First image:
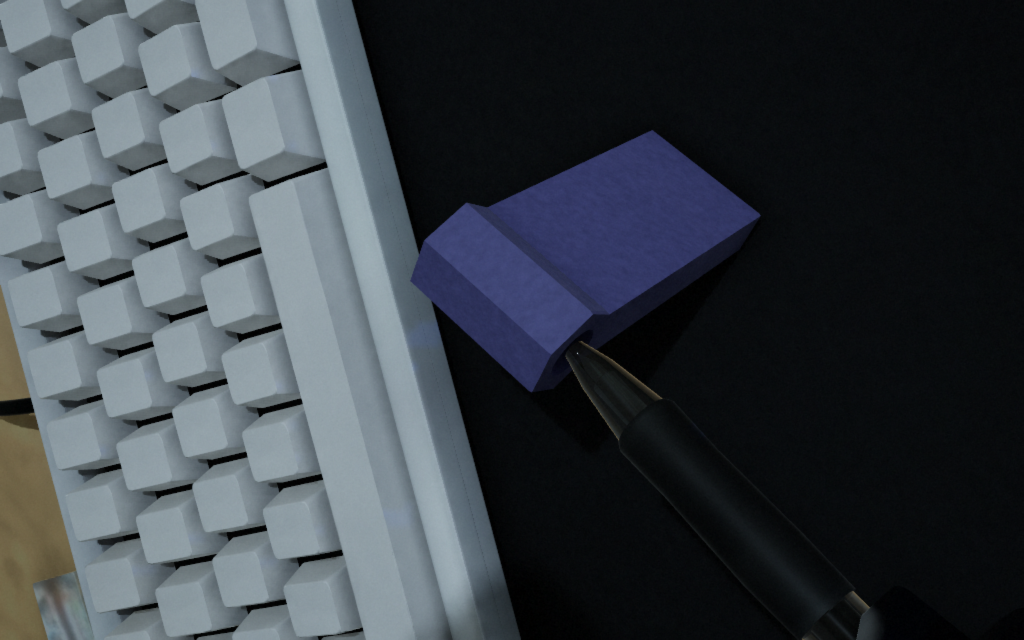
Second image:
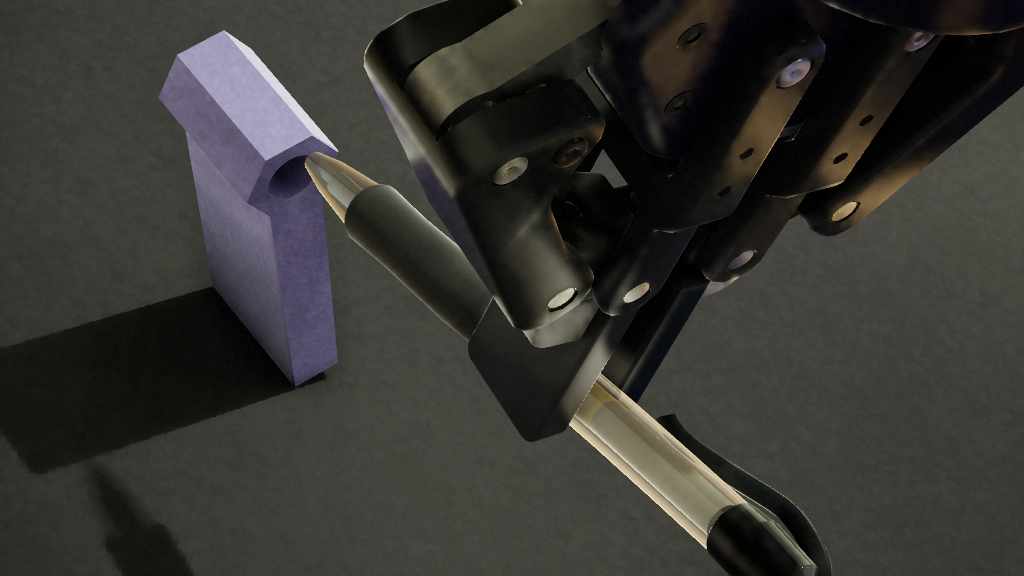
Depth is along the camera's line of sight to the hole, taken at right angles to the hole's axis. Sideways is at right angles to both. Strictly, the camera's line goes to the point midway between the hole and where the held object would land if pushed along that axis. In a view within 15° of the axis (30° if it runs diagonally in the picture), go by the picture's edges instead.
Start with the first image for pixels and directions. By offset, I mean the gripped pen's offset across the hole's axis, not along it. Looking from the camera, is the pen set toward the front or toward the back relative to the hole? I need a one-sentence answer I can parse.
It is set toward the front.
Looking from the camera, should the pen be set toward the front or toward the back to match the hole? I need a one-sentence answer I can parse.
It should be set toward the back.
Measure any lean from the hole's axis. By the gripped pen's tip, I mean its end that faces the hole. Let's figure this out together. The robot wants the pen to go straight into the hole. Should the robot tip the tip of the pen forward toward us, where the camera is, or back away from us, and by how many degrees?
Forward toward us, 9 degrees.
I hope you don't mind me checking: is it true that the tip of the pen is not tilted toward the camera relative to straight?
Yes
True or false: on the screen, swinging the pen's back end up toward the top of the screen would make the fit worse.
False
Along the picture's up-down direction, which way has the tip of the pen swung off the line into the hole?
Upward
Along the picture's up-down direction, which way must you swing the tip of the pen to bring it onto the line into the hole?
Downward
